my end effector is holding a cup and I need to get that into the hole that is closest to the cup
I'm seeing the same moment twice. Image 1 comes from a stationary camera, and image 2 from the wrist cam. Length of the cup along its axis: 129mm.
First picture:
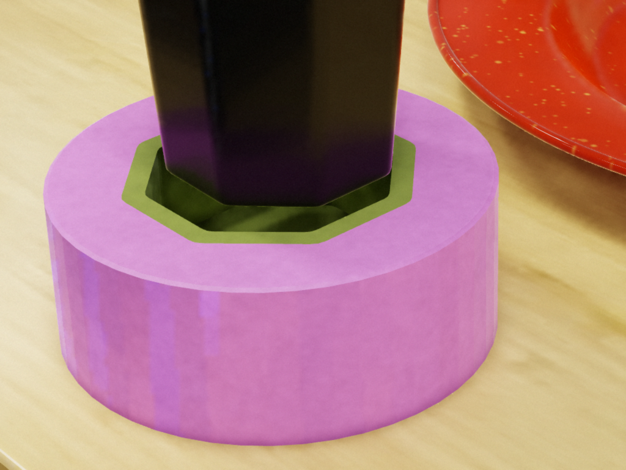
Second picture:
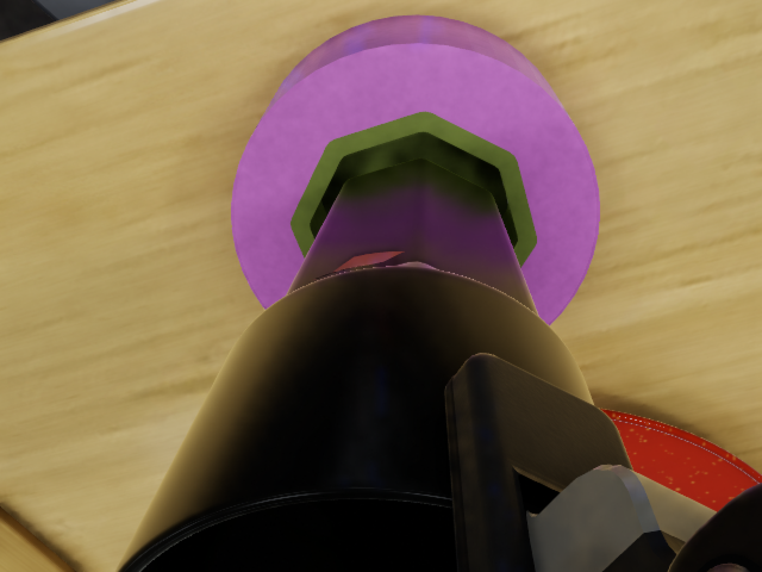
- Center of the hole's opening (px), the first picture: (270, 171)
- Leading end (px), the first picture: (281, 151)
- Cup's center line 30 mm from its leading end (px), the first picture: (277, 31)
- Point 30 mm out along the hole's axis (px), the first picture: (264, 51)
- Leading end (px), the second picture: (412, 249)
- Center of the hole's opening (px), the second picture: (413, 232)
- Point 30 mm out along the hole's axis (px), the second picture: (414, 286)
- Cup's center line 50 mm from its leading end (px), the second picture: (405, 352)
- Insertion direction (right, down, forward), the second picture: [0.03, -0.50, 0.87]
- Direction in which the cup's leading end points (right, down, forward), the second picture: [0.07, -0.49, 0.87]
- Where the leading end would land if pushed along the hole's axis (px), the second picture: (412, 241)
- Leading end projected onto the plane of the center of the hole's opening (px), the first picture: (282, 169)
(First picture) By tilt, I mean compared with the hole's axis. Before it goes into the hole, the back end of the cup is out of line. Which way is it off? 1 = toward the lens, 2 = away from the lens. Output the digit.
1
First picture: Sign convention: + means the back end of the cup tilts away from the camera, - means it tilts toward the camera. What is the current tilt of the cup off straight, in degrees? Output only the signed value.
-2.0
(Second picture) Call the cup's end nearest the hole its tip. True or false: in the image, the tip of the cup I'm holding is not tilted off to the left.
True
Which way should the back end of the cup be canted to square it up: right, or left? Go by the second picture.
It should be canted right.
